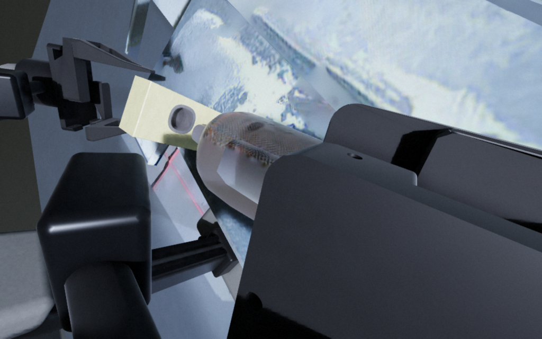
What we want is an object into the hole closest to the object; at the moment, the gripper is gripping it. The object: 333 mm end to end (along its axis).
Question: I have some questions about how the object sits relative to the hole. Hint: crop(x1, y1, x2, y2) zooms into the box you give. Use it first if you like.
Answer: crop(140, 80, 250, 190)
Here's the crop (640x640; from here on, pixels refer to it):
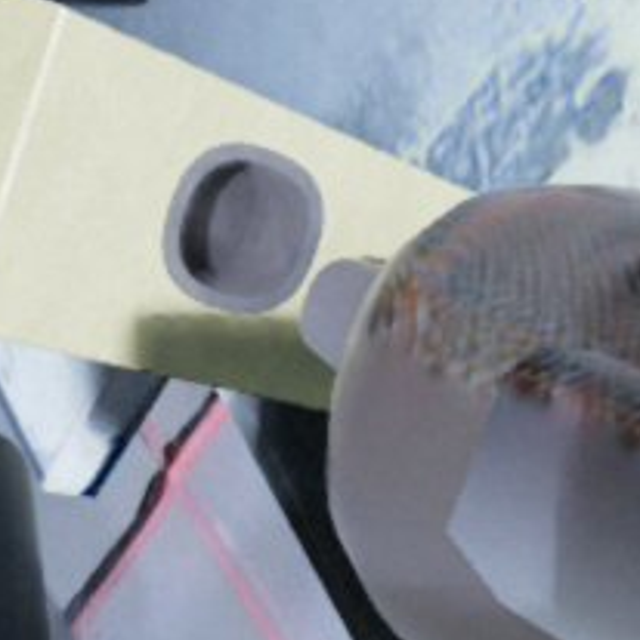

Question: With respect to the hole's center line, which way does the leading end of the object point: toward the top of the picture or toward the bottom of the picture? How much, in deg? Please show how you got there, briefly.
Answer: Leading end at (347, 309)
50 mm back along its center line: (569, 423)
If it were straight, that would be at (567, 418)
The difference has a component of 3.6 px toward the bottom of the picture
At about 7.38 px/mm, that's 3.6 / 7.38 = 0.5 mm
Its tail end leans asin(0.5 / 50) = 1° that way, so its leading end points toward the top of the picture
Answer: 1° up

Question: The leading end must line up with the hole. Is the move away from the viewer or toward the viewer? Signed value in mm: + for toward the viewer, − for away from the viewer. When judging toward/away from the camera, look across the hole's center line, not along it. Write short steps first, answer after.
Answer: Leading end at (347, 309), hole at (246, 230)
Gap along the axis ≈ 16.0 mm
Pushed straight in, it lands at (288, 280)
Its miss has a component of 59.5 px away from the viewer
Scale that way ≈ 5.67 px/mm
Offset = 59.5 / 5.67 = 10.5 mm
Answer: 10.5
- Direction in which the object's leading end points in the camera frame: [-0.77, -0.39, 0.51]
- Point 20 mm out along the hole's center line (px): (322, 266)
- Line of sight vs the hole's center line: 34°
